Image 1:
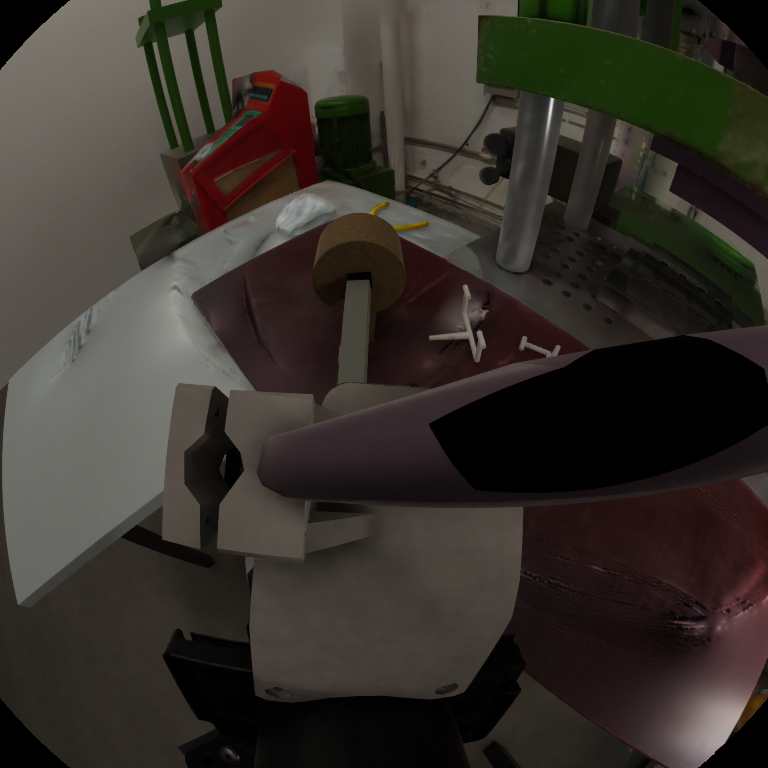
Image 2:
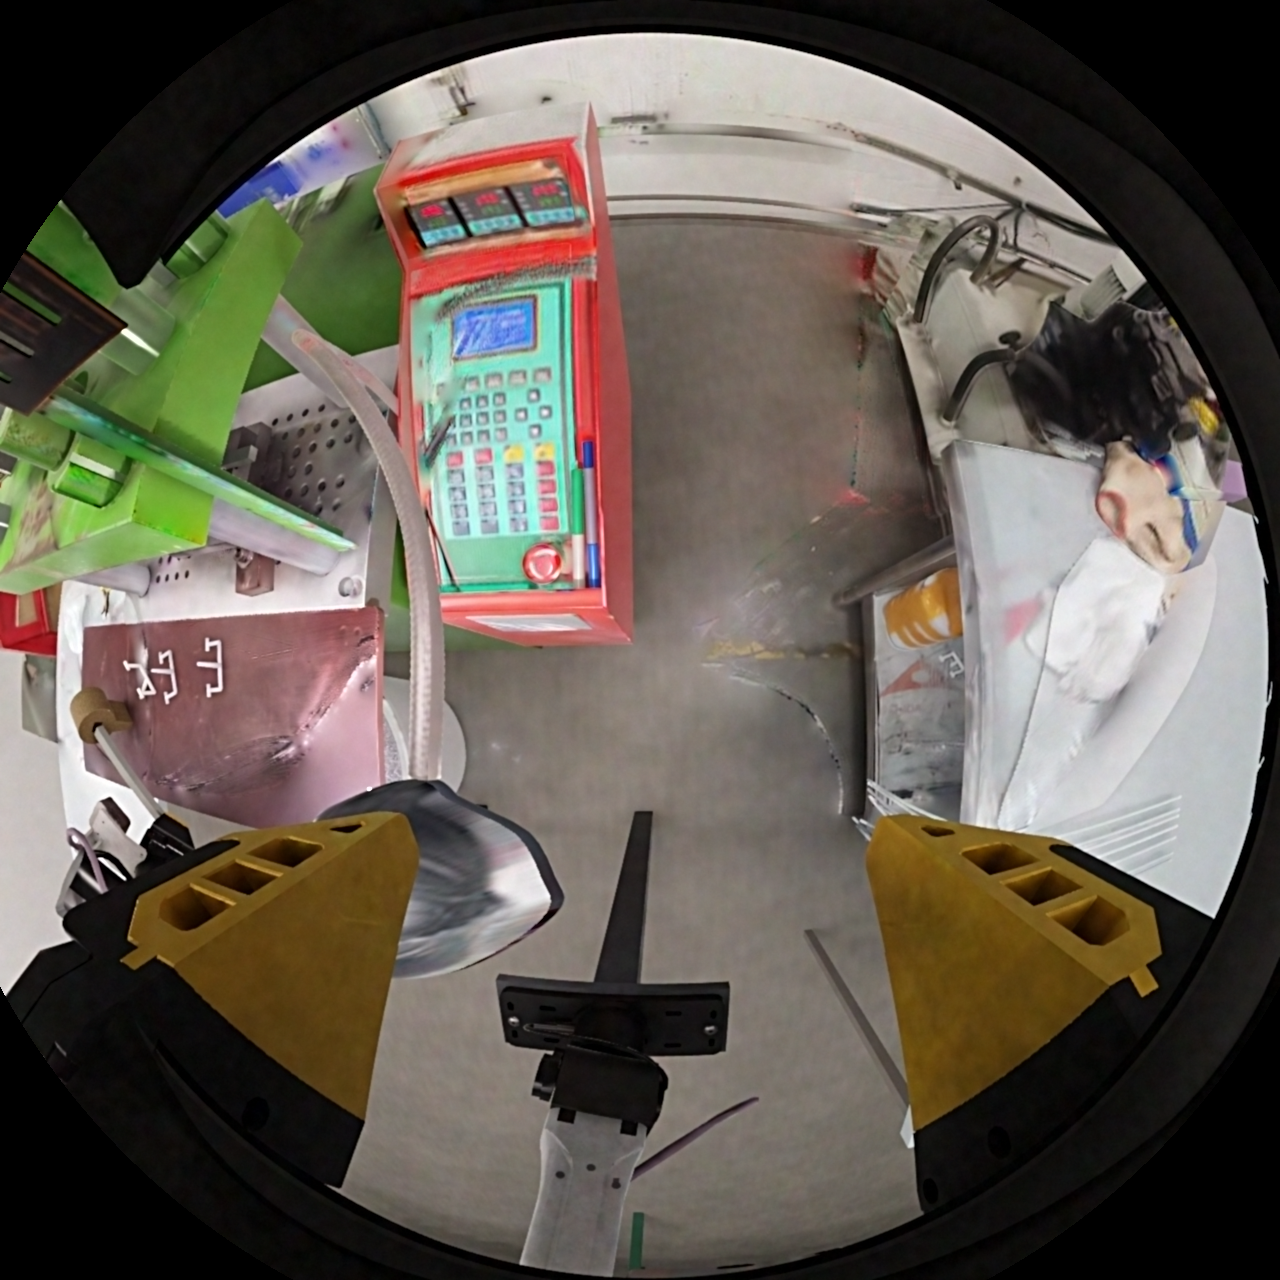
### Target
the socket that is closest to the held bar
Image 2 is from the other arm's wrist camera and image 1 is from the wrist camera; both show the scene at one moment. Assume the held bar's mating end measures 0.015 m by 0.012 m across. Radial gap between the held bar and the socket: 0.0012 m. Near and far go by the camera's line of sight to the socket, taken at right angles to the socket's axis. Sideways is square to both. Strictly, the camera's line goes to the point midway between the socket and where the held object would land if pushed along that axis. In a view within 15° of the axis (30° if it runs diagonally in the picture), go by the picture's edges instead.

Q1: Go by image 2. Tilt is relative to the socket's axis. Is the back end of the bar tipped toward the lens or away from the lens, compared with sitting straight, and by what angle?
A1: Away from the lens, 12°
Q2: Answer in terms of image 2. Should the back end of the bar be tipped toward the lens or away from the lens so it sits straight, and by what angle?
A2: Toward the lens, 12°
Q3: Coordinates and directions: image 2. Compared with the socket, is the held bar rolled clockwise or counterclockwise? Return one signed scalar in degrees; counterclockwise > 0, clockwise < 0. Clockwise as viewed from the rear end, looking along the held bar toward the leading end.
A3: 2
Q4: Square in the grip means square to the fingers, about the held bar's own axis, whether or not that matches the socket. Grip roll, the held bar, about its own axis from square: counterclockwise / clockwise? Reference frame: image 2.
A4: Counterclockwise
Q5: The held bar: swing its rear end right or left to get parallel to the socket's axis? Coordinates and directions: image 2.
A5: Left
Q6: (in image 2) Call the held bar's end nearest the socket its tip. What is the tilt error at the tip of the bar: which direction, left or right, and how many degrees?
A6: Left, 9°
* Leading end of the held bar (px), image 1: (359,285)
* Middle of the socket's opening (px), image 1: (358,280)
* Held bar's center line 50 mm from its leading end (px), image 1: (354,351)
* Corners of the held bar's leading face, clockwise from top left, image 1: (346,280), (369,279), (371,290), (349,291)
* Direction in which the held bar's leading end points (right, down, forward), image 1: [0.02, -0.93, 0.38]
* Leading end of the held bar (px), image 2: (98,729)
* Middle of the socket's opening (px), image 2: (97,727)
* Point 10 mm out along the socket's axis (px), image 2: (99,732)
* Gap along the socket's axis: 5 mm
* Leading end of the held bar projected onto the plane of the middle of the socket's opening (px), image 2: (97,726)
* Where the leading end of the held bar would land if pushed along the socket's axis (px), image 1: (359,280)
